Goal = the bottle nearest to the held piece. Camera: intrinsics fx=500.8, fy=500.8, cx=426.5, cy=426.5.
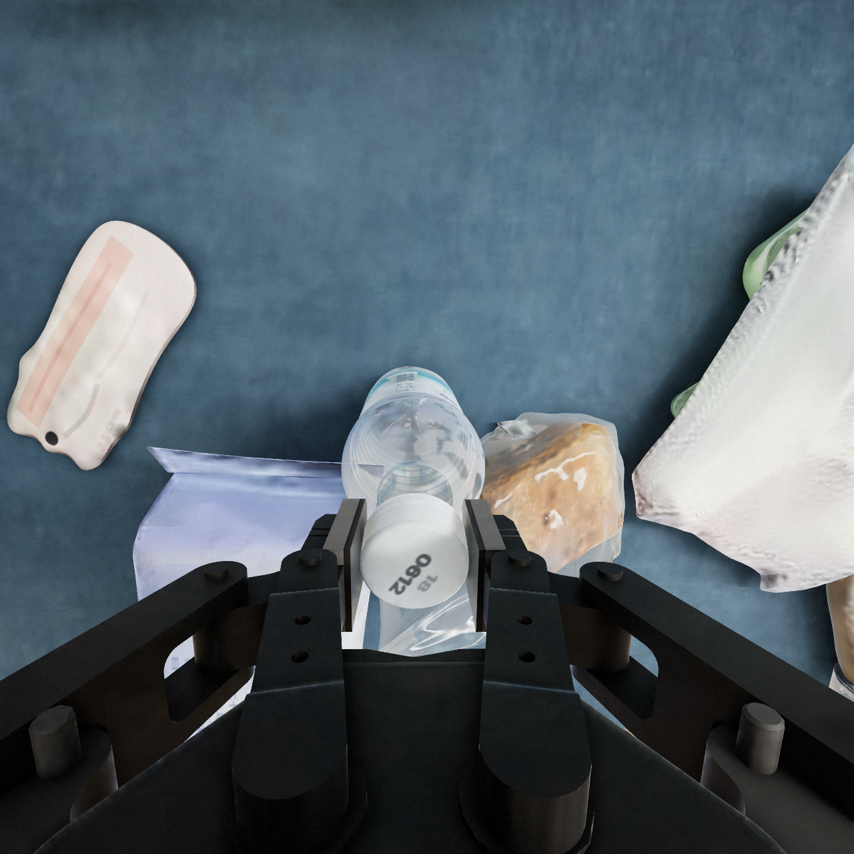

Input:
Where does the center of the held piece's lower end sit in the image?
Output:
(414, 534)
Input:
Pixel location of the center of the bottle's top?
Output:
(415, 516)
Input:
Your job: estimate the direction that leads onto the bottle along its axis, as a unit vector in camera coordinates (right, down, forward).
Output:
[-0.04, -0.25, 0.97]
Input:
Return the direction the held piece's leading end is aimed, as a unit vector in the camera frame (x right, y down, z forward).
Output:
[-0.02, -0.40, 0.92]
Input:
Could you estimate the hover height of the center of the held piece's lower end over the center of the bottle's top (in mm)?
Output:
6 mm
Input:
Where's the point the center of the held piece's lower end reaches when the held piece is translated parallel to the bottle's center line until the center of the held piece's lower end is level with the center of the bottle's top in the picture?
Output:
(414, 526)
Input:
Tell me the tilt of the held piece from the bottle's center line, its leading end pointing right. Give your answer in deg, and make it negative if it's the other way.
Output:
1.2
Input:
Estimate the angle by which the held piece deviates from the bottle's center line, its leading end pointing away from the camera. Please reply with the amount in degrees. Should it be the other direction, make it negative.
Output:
-9.0
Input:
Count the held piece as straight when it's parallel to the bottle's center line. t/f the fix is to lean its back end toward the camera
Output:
true
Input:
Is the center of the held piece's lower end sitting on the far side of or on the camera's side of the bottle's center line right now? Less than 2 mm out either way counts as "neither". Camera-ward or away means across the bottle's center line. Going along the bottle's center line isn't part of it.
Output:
Far side
